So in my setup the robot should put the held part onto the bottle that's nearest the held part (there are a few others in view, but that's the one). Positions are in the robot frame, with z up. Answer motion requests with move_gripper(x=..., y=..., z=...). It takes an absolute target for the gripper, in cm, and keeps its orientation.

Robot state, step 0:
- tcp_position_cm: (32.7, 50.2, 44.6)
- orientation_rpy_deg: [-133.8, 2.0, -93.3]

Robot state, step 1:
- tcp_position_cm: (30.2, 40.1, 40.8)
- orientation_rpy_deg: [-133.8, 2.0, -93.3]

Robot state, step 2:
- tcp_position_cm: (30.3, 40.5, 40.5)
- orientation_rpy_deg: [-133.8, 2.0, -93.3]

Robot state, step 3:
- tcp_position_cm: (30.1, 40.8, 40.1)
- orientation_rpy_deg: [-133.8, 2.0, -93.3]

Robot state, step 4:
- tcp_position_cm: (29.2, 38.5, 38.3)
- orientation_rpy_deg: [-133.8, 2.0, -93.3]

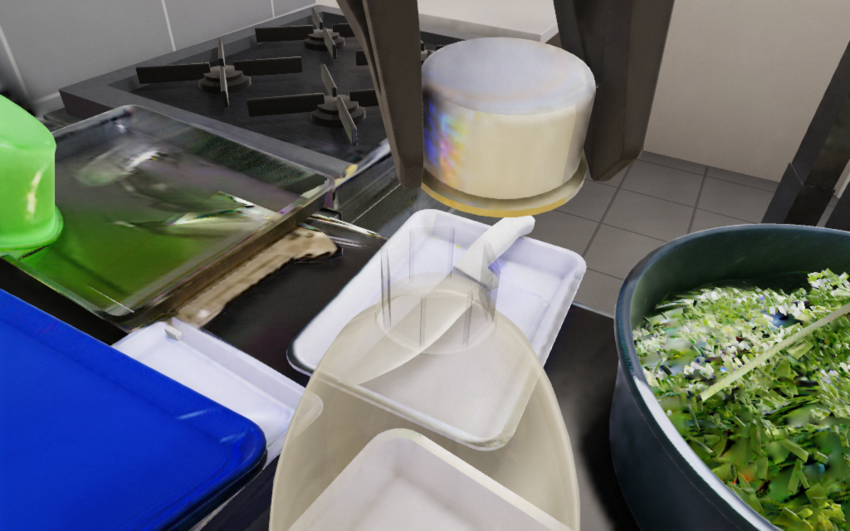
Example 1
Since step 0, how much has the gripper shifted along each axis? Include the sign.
(-3.5, -11.7, -6.3)
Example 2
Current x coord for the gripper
29.2 cm
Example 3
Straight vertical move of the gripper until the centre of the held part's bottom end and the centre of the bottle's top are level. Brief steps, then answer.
Now at (29.2, 38.5, 38.3)
Move by (0.0, 0.0, -2.1)
x: 29.2 + 0.0 = 29.2
y: 38.5 + 0.0 = 38.5
z: 38.3 - 2.1 = 36.2
=> move_gripper(x=29.2, y=38.5, z=36.2)
